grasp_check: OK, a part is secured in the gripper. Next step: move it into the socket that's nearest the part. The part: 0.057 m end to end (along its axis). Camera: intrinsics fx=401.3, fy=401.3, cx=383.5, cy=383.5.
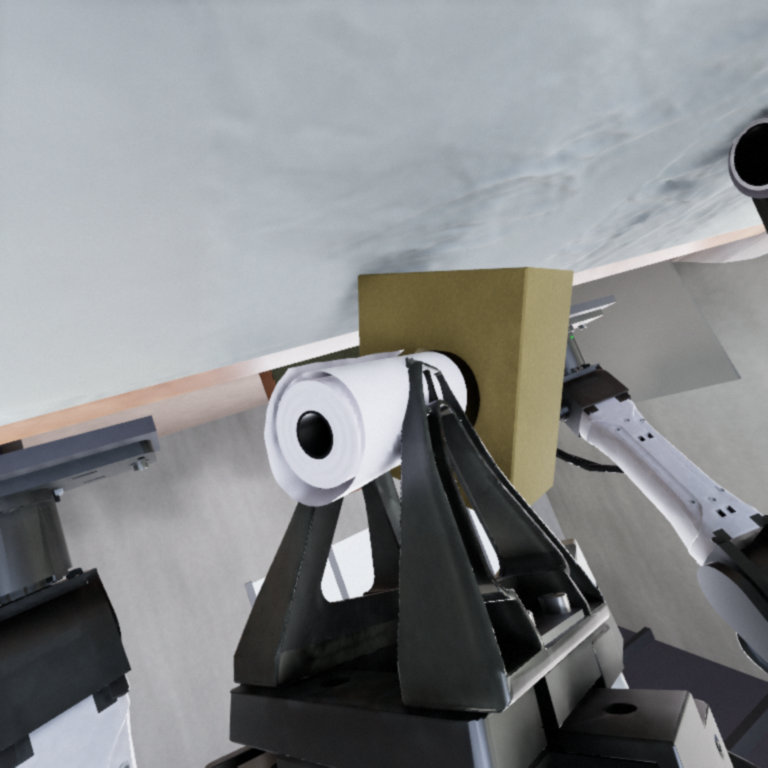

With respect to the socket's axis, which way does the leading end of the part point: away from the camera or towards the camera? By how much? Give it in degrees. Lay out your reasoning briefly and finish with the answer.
Leading end at (420, 399)
50 mm back along its center line: (327, 432)
If it were straight, that would be at (306, 436)
The difference has a component of 18.4 px towards the camera
At about 2.16 px/mm, that's 18.4 / 2.16 = 8.5 mm
Its back end leans asin(8.5 / 50) = 10° that way, so its leading end points away from the camera
=> away, 10°
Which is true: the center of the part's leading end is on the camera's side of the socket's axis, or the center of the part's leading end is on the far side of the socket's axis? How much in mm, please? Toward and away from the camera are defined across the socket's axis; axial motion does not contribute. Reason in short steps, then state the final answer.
Leading end at (420, 399), socket at (434, 401)
Gap along the axis ≈ 7.2 mm
Pushed straight in, it lands at (432, 395)
Its miss has a component of 0.7 px away from the camera
Scale that way ≈ 2.1 px/mm
Offset = 0.7 / 2.1 = 0.3 mm
=> far side, 0.3 mm
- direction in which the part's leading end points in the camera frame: [0.55, -0.14, 0.82]
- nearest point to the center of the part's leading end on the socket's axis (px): (422, 405)
